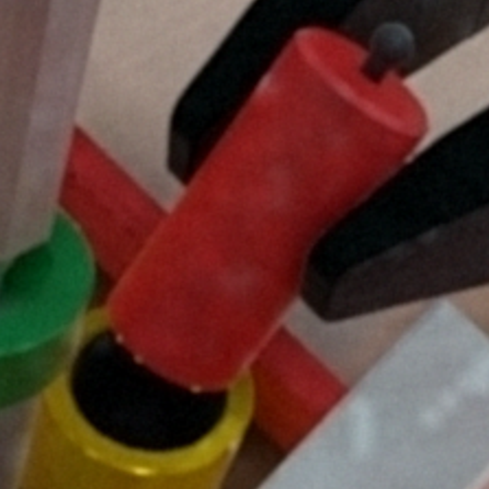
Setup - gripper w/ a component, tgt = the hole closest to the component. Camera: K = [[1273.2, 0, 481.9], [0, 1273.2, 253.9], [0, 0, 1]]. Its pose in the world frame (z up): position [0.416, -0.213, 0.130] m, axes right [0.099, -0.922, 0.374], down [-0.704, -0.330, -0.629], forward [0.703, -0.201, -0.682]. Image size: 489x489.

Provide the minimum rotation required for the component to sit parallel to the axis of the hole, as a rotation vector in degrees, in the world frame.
[-15, -21, 0]

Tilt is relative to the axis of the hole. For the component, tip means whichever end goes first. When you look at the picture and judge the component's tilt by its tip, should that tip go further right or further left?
The tip should go further right.

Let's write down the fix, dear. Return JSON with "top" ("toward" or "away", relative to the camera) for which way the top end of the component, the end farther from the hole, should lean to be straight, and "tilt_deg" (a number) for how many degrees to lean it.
{"top": "toward", "tilt_deg": 21}

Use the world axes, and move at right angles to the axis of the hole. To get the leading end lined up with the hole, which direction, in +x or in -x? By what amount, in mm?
-x, 0.5 mm

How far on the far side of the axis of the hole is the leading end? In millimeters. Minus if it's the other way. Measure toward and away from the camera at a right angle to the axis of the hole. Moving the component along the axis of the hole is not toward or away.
+0.5

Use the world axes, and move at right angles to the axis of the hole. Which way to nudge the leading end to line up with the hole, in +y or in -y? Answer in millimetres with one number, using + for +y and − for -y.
+0.4

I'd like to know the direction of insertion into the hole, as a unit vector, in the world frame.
[0.00, 0.00, -1.00]
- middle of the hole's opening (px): (152, 382)
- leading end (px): (171, 341)
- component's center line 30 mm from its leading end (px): (355, 94)
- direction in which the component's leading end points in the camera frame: [-0.61, 0.73, 0.32]
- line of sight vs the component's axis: 60°
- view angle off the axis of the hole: 36°
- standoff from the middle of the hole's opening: 6.4 mm
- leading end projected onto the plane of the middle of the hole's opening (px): (157, 379)
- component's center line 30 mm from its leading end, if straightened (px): (251, 116)
